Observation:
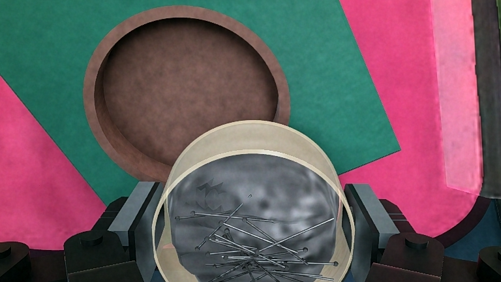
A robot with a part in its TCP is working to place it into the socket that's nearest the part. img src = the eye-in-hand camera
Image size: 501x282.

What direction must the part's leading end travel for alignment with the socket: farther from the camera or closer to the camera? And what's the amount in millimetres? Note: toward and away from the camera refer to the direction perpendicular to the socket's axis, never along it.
closer, 25.1 mm

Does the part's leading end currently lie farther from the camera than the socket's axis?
yes

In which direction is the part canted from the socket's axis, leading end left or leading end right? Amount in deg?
right, 0.8°

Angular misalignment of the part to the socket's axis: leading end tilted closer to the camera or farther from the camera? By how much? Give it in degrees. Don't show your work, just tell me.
farther, 7.9°

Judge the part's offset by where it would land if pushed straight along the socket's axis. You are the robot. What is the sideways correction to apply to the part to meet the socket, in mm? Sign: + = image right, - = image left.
-25.4 mm

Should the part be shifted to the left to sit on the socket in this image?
Yes
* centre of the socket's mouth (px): [187, 109]
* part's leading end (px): [253, 202]
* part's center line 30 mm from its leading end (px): [253, 254]
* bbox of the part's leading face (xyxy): [165, 119, 340, 274]
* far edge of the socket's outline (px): [180, 185]
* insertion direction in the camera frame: [0.01, -0.49, 0.87]
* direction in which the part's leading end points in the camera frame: [0.01, -0.36, 0.93]
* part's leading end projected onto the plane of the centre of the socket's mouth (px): [253, 182]
